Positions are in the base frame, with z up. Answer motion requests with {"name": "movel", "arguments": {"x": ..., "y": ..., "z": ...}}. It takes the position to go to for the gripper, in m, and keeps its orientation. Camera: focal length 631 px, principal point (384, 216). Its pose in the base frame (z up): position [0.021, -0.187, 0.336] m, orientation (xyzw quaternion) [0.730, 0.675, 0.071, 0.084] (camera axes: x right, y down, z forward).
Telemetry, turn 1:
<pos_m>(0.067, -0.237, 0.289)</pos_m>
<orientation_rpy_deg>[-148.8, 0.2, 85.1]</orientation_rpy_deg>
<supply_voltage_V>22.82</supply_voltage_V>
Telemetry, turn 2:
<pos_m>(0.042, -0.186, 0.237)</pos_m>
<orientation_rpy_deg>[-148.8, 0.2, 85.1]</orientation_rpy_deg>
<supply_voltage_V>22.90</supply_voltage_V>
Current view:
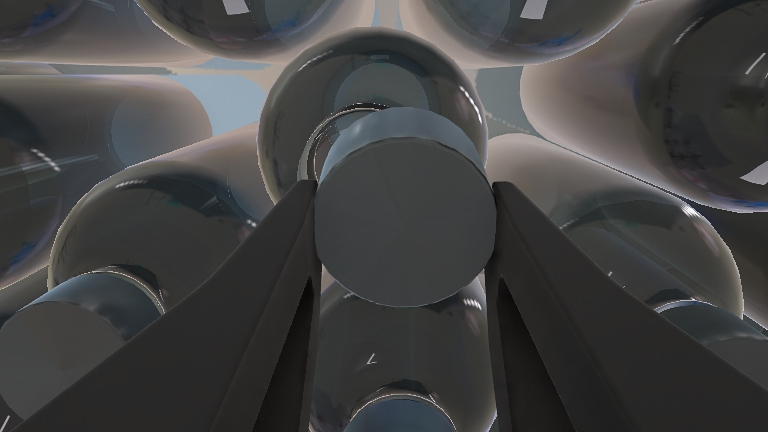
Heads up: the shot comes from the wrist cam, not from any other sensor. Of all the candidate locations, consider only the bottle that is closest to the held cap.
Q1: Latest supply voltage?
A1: 22.90 V
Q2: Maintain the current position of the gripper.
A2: {"name": "movel", "arguments": {"x": 0.042, "y": -0.186, "z": 0.237}}
